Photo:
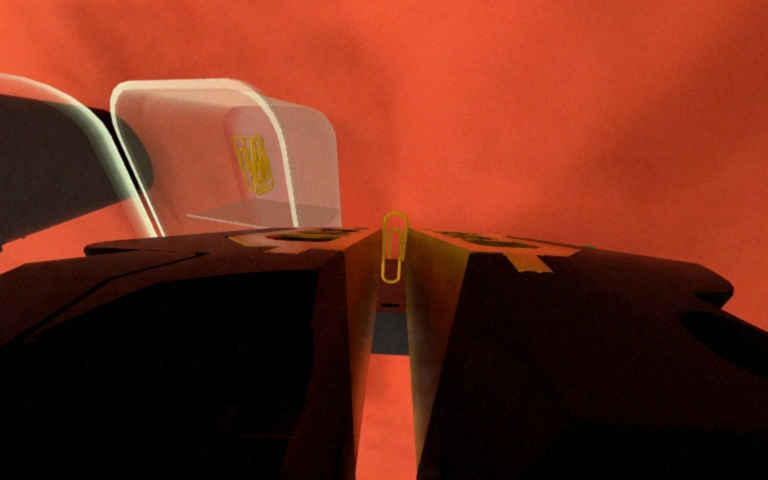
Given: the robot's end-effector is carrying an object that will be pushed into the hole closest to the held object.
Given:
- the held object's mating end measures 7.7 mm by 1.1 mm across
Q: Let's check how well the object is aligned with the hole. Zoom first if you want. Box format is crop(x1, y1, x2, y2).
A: crop(300, 200, 460, 360)
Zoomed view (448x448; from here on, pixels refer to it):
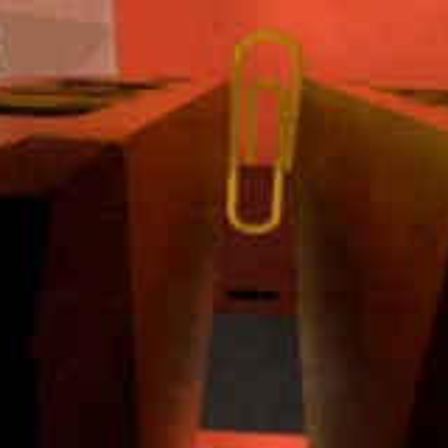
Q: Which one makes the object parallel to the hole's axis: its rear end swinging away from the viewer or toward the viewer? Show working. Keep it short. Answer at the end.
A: If it were straight, the object would be seen about 53° from end-on
It's seen about 43° from end-on
Its rear end leans 53 - 43 = 10° toward the viewer, so its leading end points away from the viewer
So: Away
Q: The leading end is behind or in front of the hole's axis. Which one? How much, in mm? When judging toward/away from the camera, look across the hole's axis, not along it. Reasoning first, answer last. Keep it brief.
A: Leading end at [253, 231], hole at [251, 295]
Gap along the axis ≈ 16.5 mm
Pushed straight in, it lands at [251, 314]
Its miss has a component of 19.1 px toward the viewer
Scale that way ≈ 4.28 px/mm
Offset = 19.1 / 4.28 = 4.5 mm
So: 4.5 mm in front
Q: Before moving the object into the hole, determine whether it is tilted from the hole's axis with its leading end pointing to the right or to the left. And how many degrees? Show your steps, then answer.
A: Leading end at [253, 231]
30 mm back along its center line: [261, 65]
If it were straight, that would be at [258, 46]
The difference has a component of 3.0 px to the right
At about 7.82 px/mm, that's 3.0 / 7.82 = 0.4 mm
Its rear end leans asin(0.4 / 30) = 1° that way, so its leading end points to the left
So: 1° left
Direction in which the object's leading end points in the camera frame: [-0.02, 0.80, 0.60]
